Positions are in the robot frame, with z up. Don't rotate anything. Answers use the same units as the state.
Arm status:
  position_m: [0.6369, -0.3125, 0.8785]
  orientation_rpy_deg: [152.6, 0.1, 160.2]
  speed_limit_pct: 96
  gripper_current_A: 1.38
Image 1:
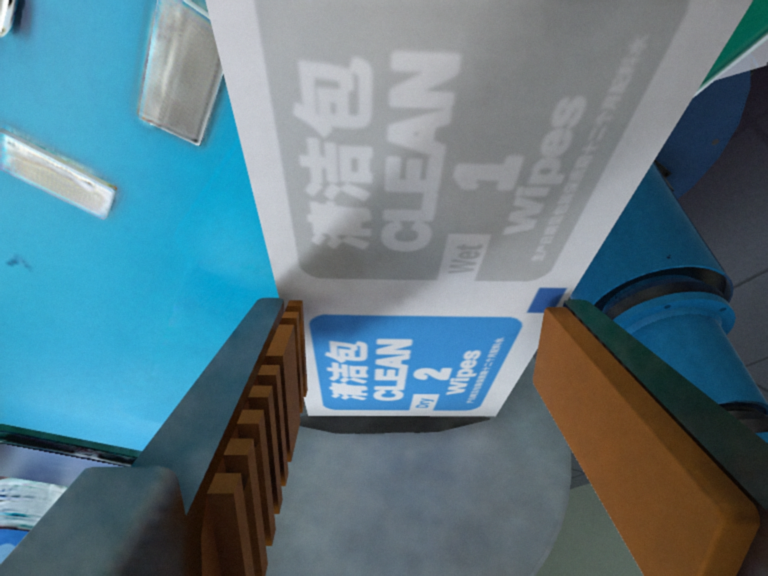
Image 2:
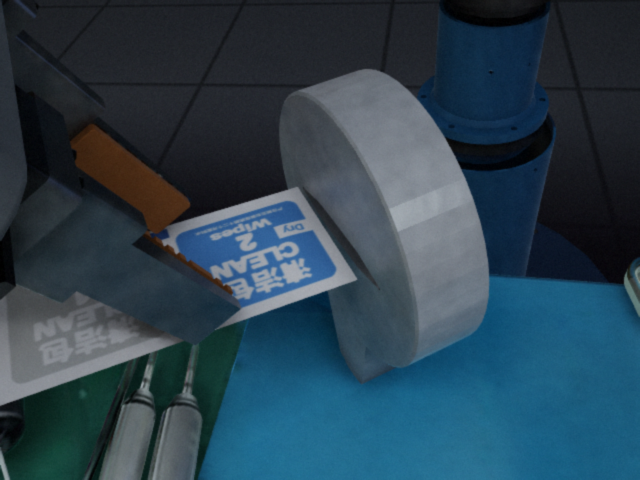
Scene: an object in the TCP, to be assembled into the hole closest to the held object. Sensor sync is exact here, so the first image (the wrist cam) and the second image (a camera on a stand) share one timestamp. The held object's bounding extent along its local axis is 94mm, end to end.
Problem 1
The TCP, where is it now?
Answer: [0.6369, -0.3125, 0.8785]
